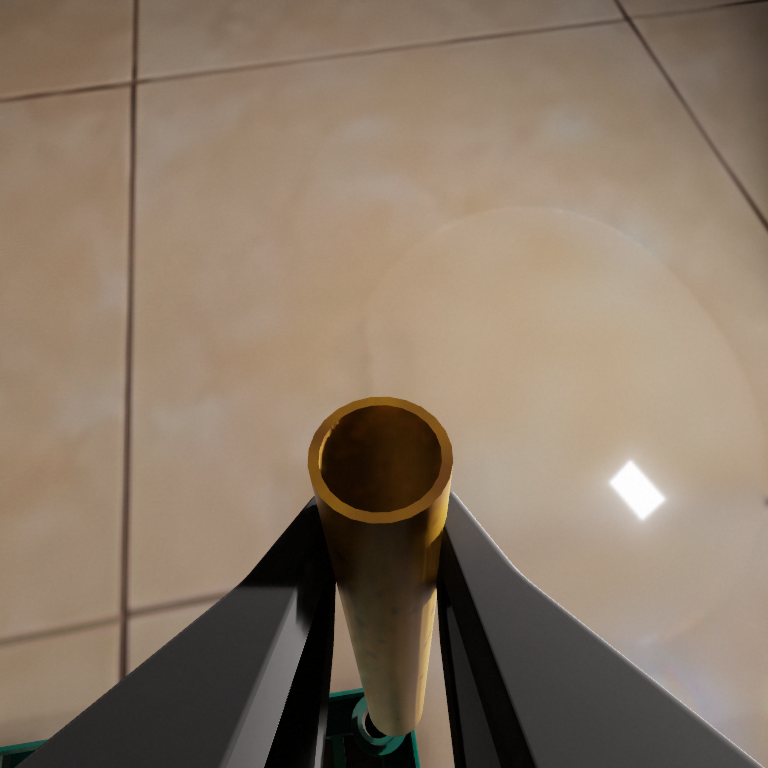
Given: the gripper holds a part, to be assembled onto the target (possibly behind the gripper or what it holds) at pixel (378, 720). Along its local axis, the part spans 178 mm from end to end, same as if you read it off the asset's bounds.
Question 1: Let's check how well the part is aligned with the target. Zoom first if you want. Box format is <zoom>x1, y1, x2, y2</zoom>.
<zoom>330, 648, 450, 768</zoom>
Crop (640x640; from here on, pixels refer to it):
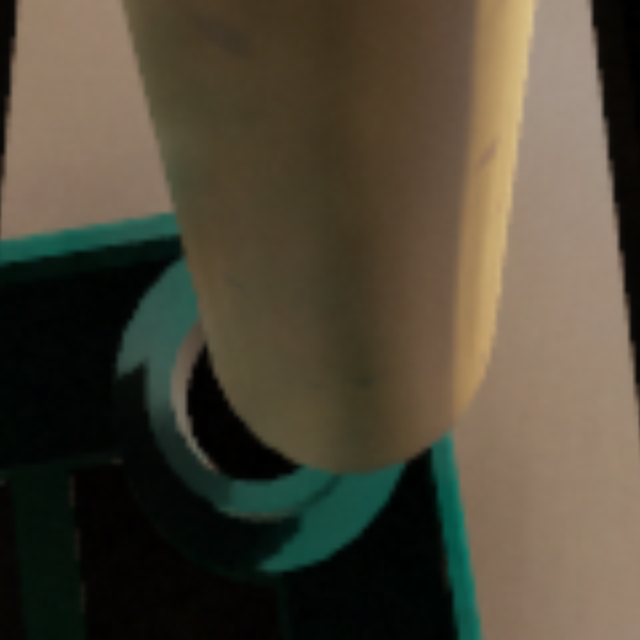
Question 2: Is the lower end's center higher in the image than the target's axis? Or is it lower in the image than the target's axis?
Higher
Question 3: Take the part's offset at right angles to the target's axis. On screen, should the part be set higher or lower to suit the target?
lower
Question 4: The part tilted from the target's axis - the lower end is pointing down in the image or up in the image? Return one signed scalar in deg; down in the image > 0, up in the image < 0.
+7
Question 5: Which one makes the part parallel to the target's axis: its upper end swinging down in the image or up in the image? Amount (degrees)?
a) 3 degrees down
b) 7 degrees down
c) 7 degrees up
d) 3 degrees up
b
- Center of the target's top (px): (256, 386)
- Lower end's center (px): (349, 309)
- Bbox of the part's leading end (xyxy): [204, 153, 494, 473]
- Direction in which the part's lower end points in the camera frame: [0.03, 0.59, 0.80]
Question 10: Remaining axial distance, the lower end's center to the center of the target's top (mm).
Unclear from nearly end-on: probably 0 to 28 mm. A look from the side would help.
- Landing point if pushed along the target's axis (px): (349, 322)
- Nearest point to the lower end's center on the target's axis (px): (249, 376)
